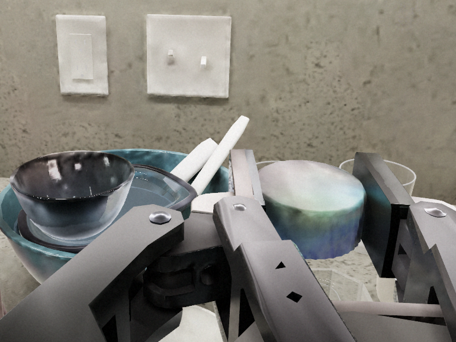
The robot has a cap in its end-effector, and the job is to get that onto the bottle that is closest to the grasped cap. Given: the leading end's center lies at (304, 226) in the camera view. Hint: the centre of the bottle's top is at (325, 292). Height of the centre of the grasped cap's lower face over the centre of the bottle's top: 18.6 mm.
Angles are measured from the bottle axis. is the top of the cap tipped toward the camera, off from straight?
yes
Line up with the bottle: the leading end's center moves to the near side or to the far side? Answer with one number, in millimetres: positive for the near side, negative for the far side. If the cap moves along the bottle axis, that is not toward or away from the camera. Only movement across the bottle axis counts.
+5.0
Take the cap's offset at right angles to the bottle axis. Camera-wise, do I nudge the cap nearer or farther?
nearer
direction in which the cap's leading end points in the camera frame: [-0.03, 0.92, 0.40]
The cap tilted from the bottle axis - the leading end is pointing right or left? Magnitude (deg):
left, 1°
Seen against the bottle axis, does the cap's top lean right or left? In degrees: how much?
right, 1°
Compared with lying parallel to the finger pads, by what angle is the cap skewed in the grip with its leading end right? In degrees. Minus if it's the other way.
-1
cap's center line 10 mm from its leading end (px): (307, 198)
